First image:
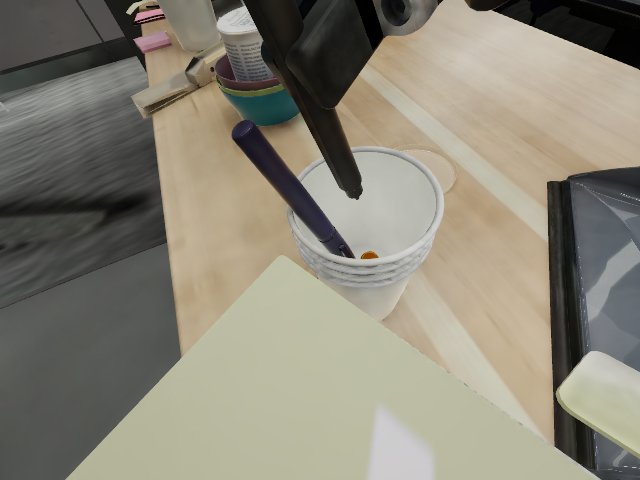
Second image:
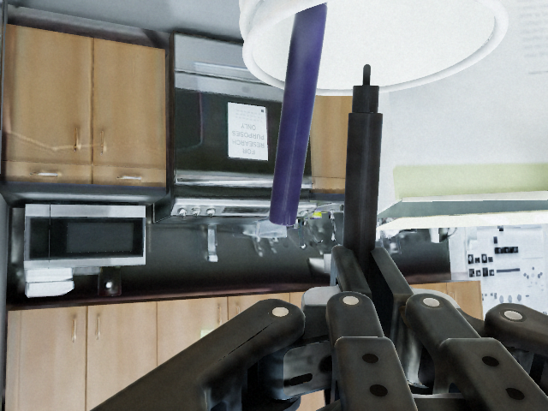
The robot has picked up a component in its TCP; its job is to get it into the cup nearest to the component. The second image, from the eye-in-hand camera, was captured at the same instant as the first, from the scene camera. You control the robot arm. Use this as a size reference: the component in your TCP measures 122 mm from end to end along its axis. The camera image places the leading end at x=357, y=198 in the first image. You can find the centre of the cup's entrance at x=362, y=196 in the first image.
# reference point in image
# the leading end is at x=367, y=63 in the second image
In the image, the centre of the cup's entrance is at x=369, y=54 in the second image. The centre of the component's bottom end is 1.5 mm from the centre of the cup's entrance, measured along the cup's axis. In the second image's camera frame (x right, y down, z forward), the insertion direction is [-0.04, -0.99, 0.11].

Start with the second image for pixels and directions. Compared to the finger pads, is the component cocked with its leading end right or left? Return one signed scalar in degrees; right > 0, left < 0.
0
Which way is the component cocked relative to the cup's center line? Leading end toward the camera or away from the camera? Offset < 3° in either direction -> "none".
Toward
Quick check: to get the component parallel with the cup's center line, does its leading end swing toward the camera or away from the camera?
Away
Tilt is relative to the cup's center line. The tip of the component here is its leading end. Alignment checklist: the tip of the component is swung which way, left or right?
right
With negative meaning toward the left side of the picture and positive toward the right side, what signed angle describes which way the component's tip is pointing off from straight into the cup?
+7°
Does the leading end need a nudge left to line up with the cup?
No
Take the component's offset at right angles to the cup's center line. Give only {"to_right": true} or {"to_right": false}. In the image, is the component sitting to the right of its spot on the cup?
{"to_right": false}
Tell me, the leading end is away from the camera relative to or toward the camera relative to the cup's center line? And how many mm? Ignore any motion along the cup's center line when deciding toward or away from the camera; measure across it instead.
3.6 mm away
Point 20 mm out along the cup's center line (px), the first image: x=362, y=165
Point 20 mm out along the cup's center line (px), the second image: x=373, y=116
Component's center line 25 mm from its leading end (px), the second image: x=363, y=142
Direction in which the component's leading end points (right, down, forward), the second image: [0.02, -0.99, -0.17]
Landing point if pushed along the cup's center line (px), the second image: x=366, y=59
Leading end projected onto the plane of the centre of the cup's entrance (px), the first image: x=357, y=200
